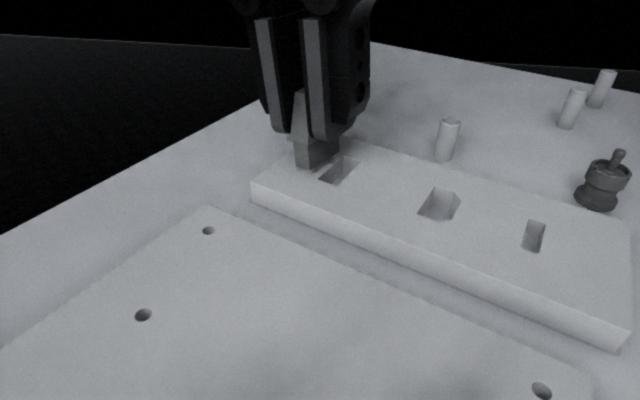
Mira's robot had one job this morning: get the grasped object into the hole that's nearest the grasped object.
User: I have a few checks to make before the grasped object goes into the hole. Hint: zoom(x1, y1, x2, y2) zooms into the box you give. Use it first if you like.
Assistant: zoom(250, 100, 390, 240)
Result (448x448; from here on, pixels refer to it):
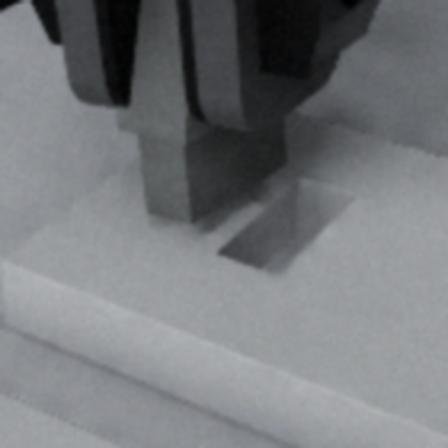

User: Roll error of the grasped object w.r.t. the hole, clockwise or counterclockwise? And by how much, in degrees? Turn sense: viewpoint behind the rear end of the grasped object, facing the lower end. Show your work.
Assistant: Across its lower end, its midline runs from (196, 181) to (241, 193)
Matched to the hole, that would run from (194, 182) to (243, 192)
So it's rolled about 7° clockwise
Answer: 7° clockwise

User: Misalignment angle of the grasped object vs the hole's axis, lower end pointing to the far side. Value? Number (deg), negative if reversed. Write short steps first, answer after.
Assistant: If it were straight, the grasped object would be seen about 59° from end-on
It's seen about 65° from end-on
Its rear end leans 65 - 59 = 6° to the far side, so its lower end points to the near side
Answer: -6

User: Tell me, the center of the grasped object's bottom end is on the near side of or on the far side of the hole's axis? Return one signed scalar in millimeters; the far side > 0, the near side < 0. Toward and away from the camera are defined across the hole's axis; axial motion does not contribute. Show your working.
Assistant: Lower end at (218, 187), hole at (289, 222)
Gap along the axis ≈ 1.6 mm
Pushed straight in, it lands at (218, 199)
Its miss has a component of 19.7 px to the far side
Scale that way ≈ 4.65 px/mm
Offset = 19.7 / 4.65 = 4.2 mm
Answer: 4.2

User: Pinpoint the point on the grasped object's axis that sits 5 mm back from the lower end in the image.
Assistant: (215, 147)

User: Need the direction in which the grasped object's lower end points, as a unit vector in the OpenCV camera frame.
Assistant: [0.07, 0.85, 0.52]

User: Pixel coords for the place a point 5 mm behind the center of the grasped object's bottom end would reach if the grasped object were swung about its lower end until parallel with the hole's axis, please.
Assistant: (220, 149)

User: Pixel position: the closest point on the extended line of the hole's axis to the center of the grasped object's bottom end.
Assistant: (290, 210)
